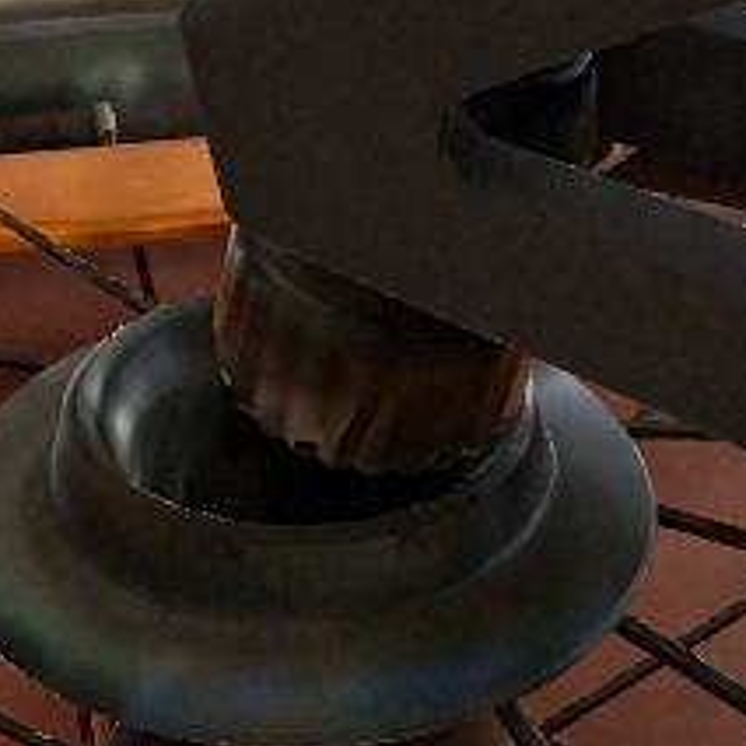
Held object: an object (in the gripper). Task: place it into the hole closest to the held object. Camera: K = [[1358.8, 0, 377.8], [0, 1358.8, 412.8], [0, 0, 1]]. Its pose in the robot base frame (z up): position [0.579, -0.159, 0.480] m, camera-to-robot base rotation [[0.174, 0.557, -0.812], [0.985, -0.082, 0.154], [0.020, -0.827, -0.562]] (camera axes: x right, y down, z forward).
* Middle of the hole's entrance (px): [302, 387]
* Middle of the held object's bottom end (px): [363, 376]
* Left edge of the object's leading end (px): [214, 356]
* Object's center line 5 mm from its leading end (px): [376, 327]
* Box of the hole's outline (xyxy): [89, 284, 513, 520]
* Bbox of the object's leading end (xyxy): [214, 281, 507, 486]
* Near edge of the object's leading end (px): [361, 485]
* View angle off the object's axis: 49°
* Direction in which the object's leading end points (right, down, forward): [-0.20, 0.71, 0.68]
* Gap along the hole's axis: 4.1 mm
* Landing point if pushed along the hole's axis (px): [363, 420]
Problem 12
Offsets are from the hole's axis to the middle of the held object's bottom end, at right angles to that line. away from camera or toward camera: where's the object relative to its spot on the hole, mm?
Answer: toward camera, 4.7 mm
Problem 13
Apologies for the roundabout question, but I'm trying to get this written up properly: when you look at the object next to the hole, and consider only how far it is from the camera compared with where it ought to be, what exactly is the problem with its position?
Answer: It's too close to the camera
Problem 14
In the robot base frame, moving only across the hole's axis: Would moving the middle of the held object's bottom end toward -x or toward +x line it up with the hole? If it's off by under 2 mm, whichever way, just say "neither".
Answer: -x
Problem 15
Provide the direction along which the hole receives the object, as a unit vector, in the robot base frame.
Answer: [0.00, 0.00, -1.00]
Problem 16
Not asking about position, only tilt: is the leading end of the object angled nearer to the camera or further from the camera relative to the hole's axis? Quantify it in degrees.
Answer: 10° further
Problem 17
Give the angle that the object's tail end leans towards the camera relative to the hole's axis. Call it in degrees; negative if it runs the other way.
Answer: 10
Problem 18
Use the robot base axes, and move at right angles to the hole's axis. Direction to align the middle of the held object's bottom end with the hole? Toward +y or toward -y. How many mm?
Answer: 4.1 mm -y
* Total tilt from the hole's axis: 14°
